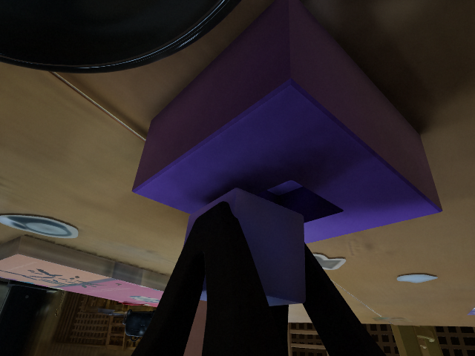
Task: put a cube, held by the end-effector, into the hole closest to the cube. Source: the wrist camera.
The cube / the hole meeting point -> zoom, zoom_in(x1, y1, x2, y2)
zoom_in(100, 66, 390, 356)
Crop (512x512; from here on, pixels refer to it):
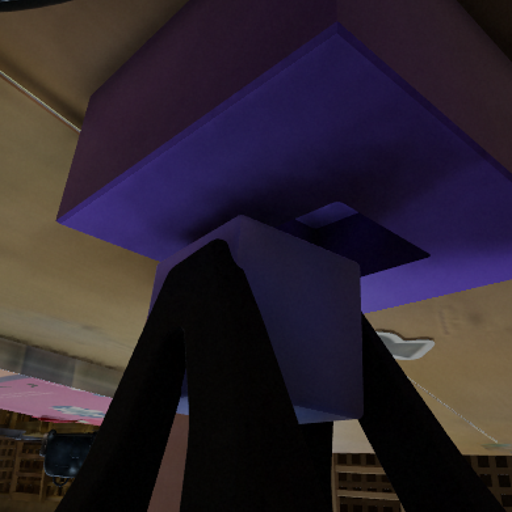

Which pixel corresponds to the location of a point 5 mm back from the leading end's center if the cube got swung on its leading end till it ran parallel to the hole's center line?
x=253, y=286

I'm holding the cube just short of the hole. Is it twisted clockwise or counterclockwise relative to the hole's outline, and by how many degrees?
Counterclockwise, 6 degrees.

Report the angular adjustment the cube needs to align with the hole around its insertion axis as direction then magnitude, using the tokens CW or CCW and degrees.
CW 6

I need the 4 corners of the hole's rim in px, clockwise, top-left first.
x=220, y=250, x=338, y=200, x=433, y=256, x=315, y=290

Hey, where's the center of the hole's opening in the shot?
x=324, y=253

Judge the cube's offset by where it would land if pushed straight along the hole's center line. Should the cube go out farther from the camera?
Yes

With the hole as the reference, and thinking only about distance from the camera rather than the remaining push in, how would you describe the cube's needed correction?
Further from the camera

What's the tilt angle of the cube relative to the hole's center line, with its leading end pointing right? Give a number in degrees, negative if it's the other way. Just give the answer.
1

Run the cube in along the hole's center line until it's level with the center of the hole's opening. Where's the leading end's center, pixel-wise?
x=256, y=238

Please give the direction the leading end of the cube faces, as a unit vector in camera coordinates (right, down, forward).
[0.09, -0.86, 0.50]

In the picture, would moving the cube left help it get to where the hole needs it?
No

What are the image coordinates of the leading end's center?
x=254, y=261

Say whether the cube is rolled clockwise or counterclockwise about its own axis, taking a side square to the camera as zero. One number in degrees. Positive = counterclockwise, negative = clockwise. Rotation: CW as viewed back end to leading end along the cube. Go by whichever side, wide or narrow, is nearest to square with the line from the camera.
-35
